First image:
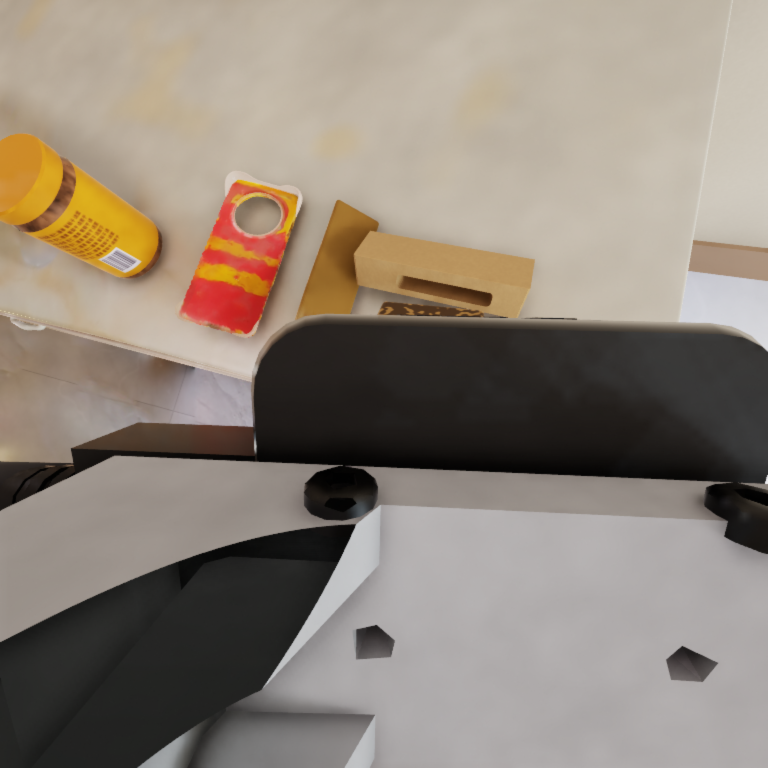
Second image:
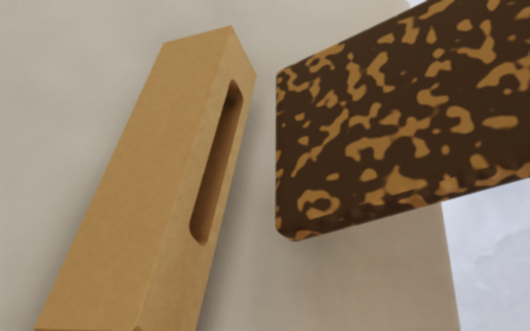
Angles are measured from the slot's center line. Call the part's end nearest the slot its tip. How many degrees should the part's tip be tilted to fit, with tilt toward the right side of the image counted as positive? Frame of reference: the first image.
4°
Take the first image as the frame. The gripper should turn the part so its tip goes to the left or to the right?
So the tip goes to the right.
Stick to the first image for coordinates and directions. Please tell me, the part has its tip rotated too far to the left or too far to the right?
Too far to the left.
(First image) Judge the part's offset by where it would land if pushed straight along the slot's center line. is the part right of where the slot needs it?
no
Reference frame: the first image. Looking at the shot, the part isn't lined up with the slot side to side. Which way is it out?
Left
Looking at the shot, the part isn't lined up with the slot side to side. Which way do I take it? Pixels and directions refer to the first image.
Right
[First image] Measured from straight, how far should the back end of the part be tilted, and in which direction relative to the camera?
12°, away from the camera
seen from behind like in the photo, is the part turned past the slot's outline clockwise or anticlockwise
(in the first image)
anticlockwise
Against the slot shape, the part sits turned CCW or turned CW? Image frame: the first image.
CCW
